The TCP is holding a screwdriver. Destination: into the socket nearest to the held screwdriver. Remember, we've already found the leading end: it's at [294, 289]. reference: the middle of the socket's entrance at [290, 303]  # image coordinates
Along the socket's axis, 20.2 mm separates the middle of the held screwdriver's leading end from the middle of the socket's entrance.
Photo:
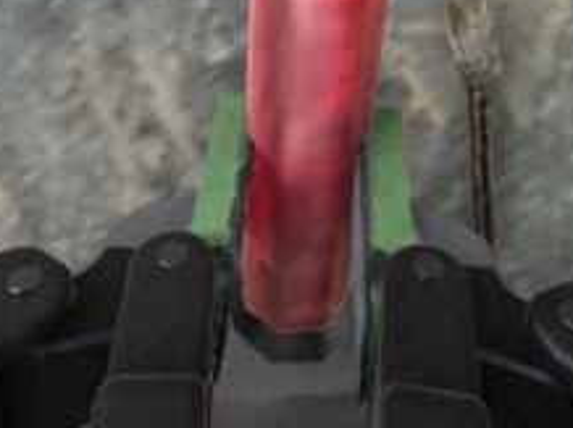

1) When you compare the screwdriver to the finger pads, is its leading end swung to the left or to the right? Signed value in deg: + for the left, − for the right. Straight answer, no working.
-0.5
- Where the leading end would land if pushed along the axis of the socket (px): [279, 343]
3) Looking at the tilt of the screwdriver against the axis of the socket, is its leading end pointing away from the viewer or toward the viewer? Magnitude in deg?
Toward, 1.8 deg
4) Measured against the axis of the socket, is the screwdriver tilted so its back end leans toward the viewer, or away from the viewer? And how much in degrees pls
Away, 1.8 deg
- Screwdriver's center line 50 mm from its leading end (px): [306, 108]
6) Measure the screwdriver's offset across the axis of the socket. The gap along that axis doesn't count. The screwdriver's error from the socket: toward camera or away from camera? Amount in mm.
Toward camera, 10.3 mm.
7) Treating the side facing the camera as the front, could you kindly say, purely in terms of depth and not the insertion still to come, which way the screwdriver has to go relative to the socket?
Toward the back
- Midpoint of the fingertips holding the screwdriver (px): [304, 148]
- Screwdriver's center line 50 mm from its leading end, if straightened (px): [343, 123]
